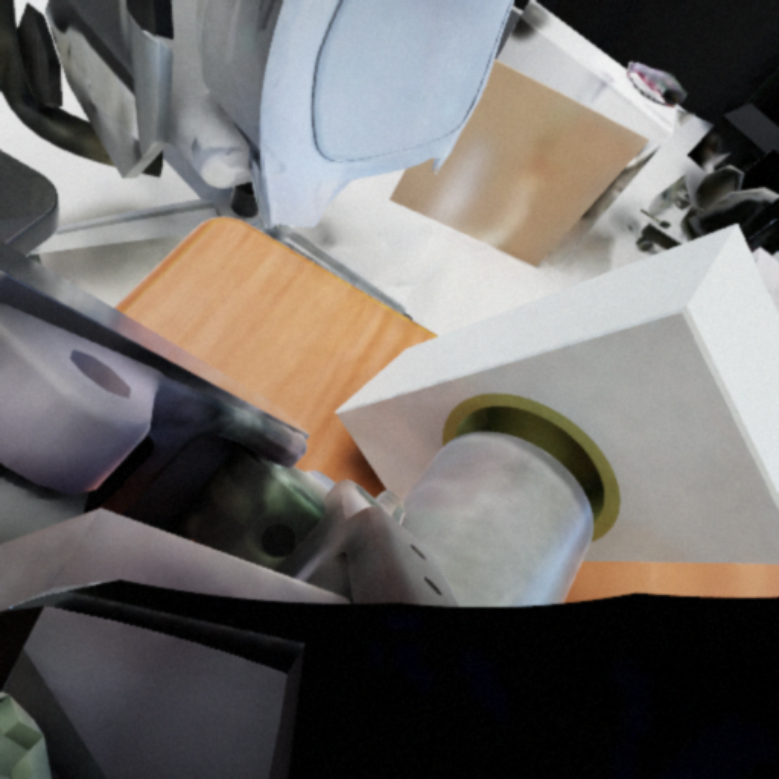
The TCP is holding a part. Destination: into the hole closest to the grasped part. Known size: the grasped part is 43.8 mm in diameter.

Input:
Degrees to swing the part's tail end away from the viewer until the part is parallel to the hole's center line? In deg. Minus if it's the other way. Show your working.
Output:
Leading end at (507, 504)
30 mm back along its center line: (455, 586)
If it were straight, that would be at (446, 589)
The difference has a component of 7.3 px toward the viewer
At about 2.17 px/mm, that's 7.3 / 2.17 = 3.4 mm
Its tail end leans asin(3.4 / 30) = 7° that way, so its leading end points away from the viewer
Answer: 7

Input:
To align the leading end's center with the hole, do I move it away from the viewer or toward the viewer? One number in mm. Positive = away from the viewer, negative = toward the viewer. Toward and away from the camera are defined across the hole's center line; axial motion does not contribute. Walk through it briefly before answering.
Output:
Leading end at (507, 504), hole at (524, 473)
Gap along the axis ≈ 14.6 mm
Pushed straight in, it lands at (531, 469)
Its miss has a component of 8.0 px toward the viewer
Scale that way ≈ 2.4 px/mm
Offset = 8.0 / 2.4 = 3.3 mm
Answer: 3.3

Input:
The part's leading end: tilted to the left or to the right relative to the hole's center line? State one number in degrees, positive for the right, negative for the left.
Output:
-2

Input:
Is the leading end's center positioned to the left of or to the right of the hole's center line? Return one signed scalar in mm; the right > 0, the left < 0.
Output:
1.0

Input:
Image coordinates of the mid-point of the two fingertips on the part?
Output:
(436, 603)

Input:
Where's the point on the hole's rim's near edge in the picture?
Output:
(557, 425)

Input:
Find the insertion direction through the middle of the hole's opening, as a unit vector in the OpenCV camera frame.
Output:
[0.58, -0.53, 0.62]

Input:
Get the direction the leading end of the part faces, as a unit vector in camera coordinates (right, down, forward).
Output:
[0.52, -0.48, 0.71]
